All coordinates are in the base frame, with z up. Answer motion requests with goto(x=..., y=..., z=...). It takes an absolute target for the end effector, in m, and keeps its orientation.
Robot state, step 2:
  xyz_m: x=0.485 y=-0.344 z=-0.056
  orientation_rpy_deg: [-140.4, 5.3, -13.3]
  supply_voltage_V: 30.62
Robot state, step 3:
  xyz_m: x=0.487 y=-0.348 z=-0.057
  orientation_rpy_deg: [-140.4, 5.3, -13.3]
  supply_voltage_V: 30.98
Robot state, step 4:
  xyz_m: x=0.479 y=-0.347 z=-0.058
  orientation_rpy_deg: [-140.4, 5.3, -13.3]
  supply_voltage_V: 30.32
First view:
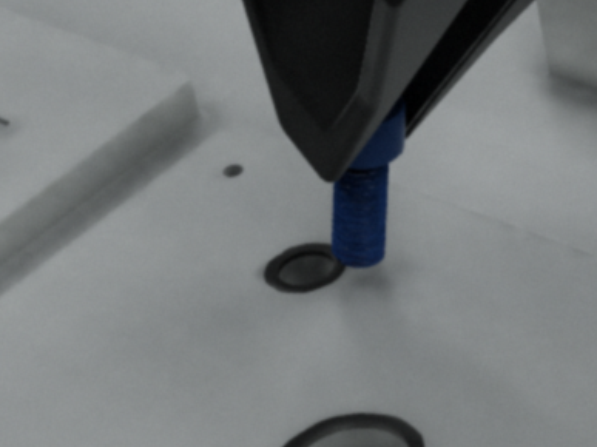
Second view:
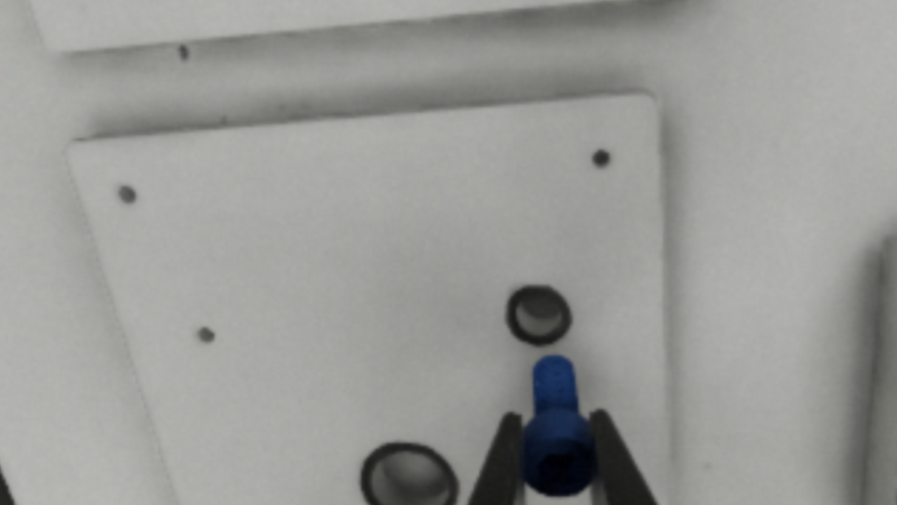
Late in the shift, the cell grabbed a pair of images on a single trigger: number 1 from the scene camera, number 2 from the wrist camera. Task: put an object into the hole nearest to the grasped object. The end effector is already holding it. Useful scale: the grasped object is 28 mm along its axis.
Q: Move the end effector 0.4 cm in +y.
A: goto(x=0.479, y=-0.343, z=-0.058)

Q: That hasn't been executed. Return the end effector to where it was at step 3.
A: goto(x=0.487, y=-0.348, z=-0.057)
